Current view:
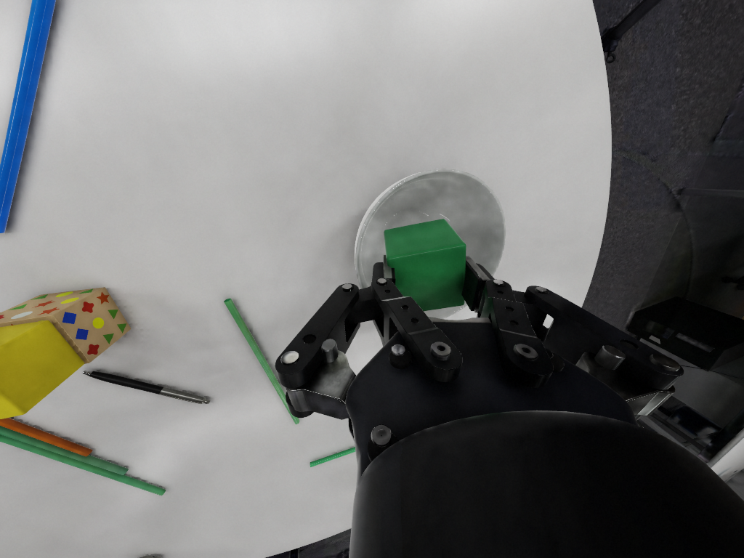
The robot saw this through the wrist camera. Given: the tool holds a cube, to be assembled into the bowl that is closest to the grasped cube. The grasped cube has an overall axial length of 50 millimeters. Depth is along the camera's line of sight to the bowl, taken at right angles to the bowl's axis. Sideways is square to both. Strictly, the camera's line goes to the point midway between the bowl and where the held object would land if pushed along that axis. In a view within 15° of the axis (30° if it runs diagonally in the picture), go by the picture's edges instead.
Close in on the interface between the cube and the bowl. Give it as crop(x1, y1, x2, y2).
crop(180, 0, 600, 420)
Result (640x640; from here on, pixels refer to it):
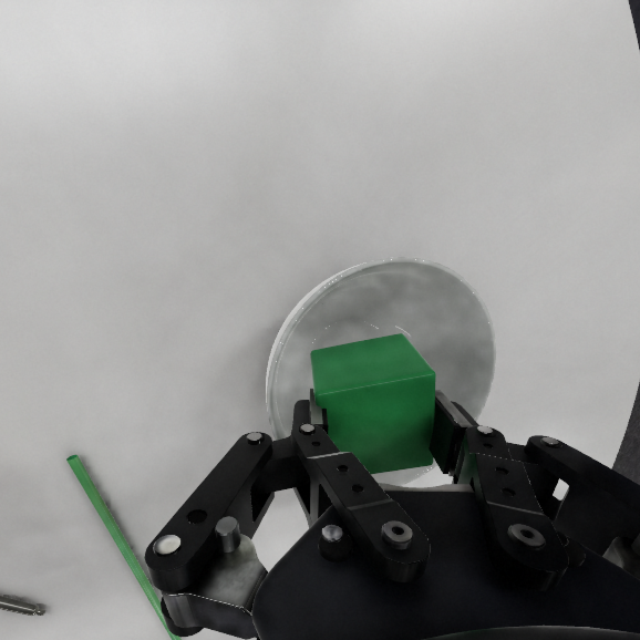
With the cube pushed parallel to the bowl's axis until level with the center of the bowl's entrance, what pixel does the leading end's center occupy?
(351, 376)
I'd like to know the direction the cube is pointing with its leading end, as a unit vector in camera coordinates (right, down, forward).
[0.00, -0.54, 0.84]
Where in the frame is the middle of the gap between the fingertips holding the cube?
(369, 406)
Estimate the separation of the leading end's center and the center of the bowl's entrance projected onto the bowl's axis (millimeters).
12 mm
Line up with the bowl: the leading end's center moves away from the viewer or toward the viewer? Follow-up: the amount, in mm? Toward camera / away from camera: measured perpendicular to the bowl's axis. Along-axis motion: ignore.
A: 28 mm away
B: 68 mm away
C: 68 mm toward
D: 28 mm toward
A
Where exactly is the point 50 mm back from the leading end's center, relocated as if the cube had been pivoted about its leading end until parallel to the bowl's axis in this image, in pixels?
(406, 418)
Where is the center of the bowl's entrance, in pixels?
(387, 393)
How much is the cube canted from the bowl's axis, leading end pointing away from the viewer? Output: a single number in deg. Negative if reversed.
+6.6
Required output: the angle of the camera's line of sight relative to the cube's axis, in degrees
27.7°
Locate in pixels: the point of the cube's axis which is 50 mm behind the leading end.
(378, 432)
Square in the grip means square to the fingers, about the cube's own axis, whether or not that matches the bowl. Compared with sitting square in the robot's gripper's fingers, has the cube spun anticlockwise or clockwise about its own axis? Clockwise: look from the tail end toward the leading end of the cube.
anticlockwise
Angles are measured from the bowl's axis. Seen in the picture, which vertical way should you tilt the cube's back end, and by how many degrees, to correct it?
Up, 13.8°
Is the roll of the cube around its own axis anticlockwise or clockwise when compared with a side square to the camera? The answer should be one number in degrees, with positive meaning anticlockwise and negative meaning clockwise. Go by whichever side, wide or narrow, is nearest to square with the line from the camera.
-12.7
